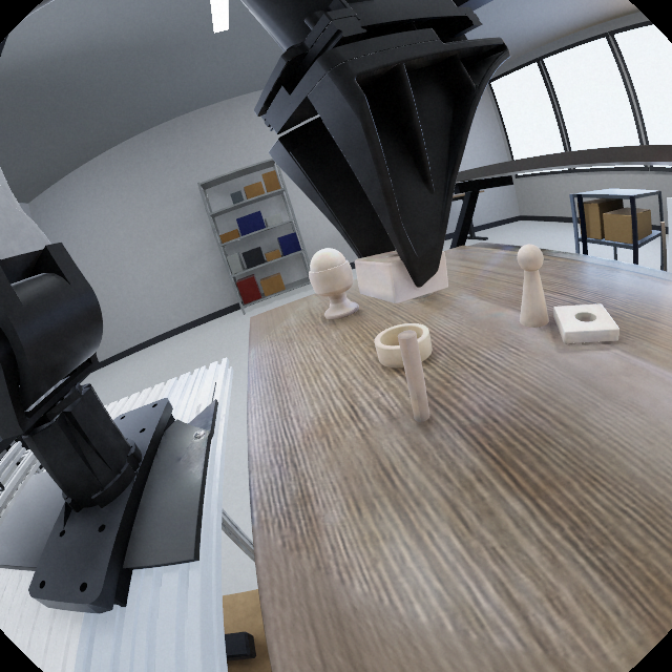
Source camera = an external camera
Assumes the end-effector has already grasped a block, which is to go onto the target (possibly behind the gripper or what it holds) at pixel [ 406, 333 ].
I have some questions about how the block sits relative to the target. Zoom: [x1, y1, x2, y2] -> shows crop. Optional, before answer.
[320, 220, 460, 360]
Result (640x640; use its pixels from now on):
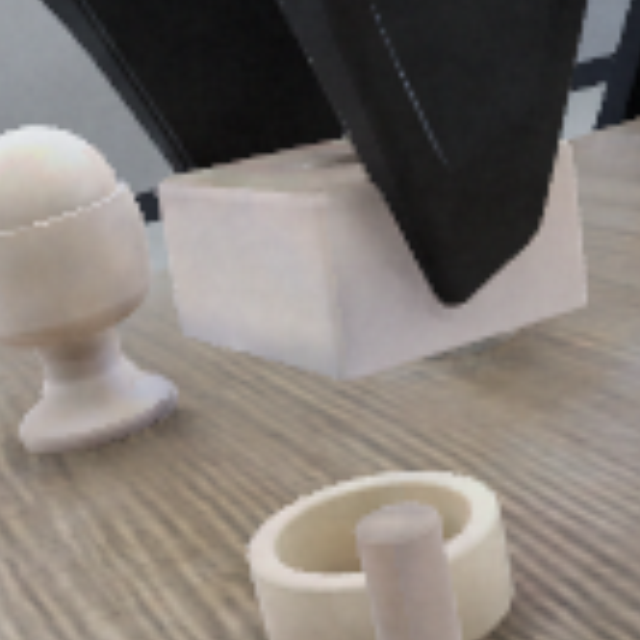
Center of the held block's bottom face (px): (377, 319)
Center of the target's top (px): (396, 519)
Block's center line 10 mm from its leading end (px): (363, 216)
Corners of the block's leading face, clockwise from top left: (172, 335), (399, 271), (594, 304), (348, 383)
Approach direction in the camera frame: [0.28, 0.89, 0.37]
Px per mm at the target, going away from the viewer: 4.2
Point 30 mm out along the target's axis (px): (330, 231)
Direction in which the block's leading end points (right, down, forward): [0.18, 0.92, 0.35]
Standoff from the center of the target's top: 20.5 mm
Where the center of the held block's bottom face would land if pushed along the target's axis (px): (419, 512)
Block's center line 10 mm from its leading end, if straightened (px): (354, 219)
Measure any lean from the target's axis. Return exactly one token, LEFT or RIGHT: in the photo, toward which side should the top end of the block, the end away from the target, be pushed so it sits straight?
LEFT
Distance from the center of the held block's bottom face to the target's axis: 2.5 mm
